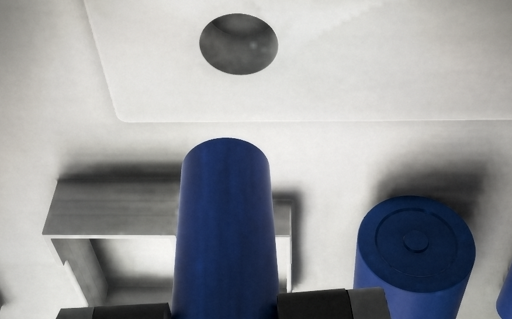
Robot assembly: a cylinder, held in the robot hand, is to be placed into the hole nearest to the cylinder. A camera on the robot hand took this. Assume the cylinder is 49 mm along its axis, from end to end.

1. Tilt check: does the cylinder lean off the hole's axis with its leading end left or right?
Left
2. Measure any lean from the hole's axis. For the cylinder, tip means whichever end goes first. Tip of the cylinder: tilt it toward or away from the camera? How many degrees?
Toward, 8°
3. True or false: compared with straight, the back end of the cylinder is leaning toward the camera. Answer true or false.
true
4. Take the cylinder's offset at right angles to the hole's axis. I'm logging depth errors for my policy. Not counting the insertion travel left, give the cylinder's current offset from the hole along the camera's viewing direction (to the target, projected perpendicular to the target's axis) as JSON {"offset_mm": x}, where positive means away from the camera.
{"offset_mm": 2.0}
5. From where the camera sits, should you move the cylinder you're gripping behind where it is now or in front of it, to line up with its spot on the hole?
In front
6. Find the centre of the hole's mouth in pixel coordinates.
(238, 45)
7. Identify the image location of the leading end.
(225, 169)
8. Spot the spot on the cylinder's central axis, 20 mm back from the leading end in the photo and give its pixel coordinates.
(226, 254)
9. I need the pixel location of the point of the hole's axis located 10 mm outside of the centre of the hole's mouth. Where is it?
(236, 77)
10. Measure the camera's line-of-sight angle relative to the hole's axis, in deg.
40
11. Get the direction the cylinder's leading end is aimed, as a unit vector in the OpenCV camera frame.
[-0.03, -0.64, 0.77]
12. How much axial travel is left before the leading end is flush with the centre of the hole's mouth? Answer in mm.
32.9 mm
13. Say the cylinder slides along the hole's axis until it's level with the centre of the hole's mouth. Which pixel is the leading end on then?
(235, 52)
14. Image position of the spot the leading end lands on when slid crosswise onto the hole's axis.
(229, 162)
